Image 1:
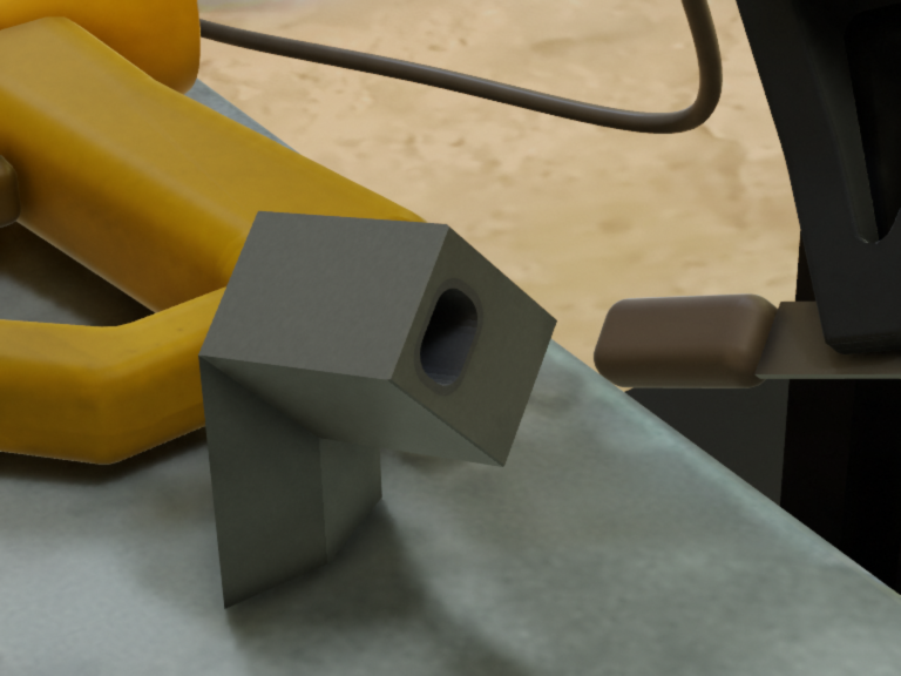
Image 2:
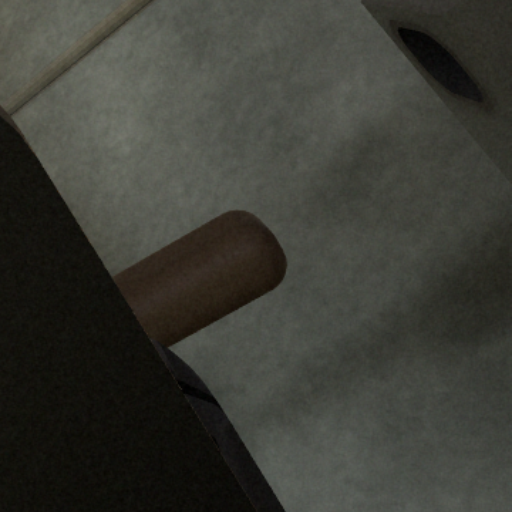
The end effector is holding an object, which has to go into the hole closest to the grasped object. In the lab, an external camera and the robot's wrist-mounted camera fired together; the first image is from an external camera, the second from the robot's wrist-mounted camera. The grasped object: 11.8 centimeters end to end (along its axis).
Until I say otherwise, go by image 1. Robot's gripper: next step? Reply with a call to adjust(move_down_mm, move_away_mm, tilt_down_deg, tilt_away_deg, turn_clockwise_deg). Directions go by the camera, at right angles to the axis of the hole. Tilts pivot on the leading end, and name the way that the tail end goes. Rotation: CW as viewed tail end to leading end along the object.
adjust(1.9, -3.9, 5, 10, 0)
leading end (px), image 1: (610, 343)
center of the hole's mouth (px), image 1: (449, 336)
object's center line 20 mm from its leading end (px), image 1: (703, 341)
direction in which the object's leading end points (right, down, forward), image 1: [-0.66, 0.01, 0.75]
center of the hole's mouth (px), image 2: (438, 63)
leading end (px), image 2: (272, 236)
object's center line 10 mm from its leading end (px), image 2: (206, 273)
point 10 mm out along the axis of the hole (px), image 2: (375, 115)
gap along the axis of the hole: 30.2 mm
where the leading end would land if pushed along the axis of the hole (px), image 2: (462, 83)
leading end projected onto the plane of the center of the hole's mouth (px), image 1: (464, 327)
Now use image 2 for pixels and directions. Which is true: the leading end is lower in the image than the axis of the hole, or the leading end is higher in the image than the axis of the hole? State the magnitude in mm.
3.8 mm lower
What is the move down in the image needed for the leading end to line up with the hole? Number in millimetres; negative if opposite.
-3.8
